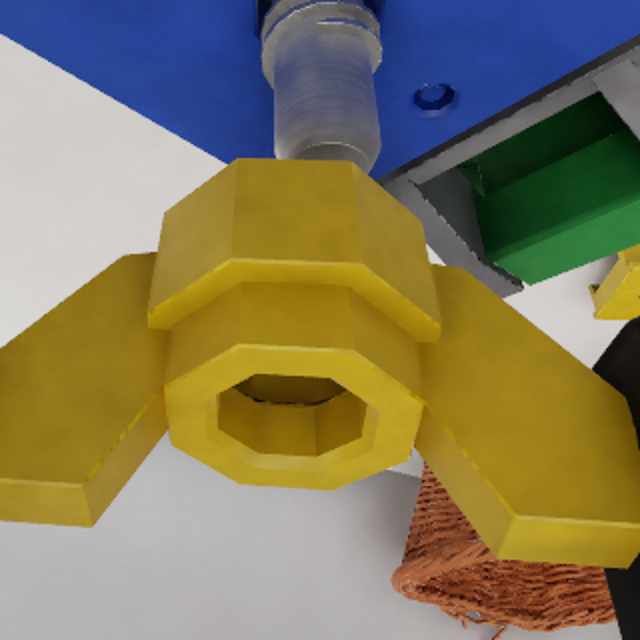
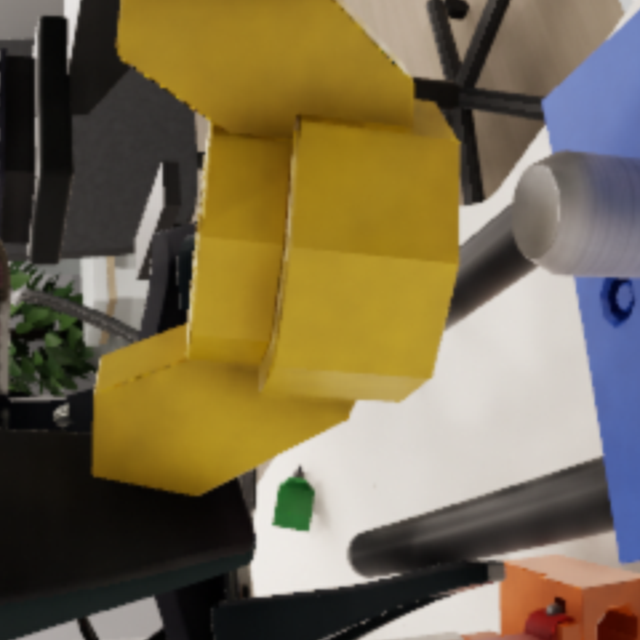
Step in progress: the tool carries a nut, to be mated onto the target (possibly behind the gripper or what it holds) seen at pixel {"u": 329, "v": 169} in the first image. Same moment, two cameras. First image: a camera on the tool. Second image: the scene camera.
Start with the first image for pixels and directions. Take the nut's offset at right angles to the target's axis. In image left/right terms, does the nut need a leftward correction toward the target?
No
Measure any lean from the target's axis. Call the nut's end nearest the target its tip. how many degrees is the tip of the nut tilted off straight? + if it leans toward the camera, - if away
-12°
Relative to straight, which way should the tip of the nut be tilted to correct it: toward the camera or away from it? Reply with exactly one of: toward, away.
toward
